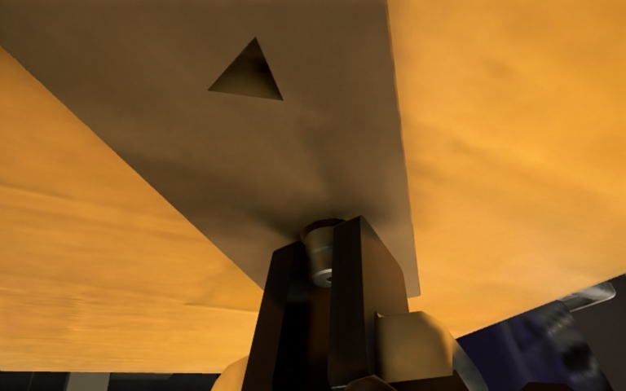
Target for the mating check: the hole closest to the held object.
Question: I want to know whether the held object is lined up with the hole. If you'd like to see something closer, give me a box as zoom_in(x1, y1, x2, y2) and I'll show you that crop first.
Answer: zoom_in(250, 160, 400, 310)
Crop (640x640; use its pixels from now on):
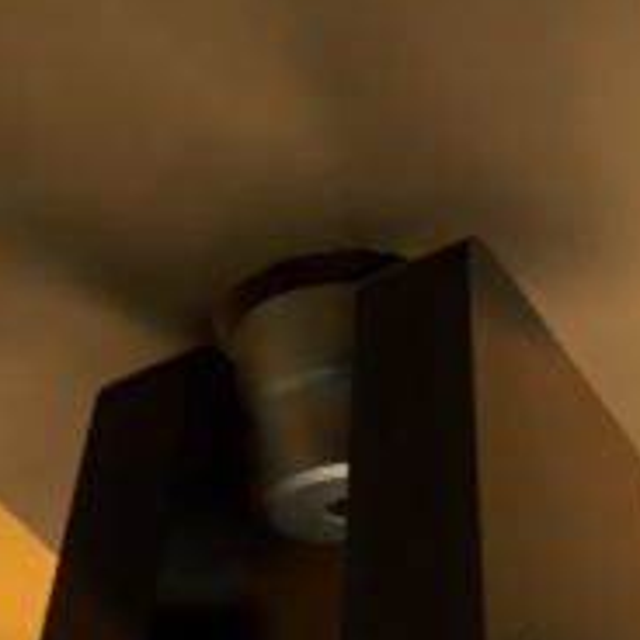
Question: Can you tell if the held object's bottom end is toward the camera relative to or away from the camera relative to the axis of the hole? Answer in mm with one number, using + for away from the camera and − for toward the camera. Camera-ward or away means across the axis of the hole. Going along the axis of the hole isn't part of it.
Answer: -5
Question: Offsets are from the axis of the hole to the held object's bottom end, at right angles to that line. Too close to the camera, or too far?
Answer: Too close.
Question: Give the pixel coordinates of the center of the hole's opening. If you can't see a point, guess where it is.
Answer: (329, 311)
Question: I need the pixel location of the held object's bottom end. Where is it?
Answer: (326, 329)
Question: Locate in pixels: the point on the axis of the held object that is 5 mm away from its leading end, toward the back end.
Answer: (336, 408)
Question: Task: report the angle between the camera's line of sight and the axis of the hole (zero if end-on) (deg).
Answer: 60
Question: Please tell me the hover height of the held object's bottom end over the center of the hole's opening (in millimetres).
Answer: 4
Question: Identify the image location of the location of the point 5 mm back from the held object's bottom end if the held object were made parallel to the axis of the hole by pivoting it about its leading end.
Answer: (338, 409)
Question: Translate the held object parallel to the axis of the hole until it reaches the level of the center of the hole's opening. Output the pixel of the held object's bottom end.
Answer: (317, 270)
